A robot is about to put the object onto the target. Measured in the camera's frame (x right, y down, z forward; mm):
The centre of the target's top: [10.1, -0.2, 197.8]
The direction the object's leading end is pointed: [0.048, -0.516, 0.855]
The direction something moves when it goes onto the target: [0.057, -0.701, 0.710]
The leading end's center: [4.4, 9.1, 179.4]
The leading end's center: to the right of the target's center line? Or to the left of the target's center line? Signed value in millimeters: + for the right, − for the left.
-5
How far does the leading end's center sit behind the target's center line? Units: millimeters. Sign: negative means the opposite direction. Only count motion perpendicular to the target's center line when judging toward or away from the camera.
-6
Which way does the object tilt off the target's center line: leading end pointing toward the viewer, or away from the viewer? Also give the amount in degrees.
14 degrees away
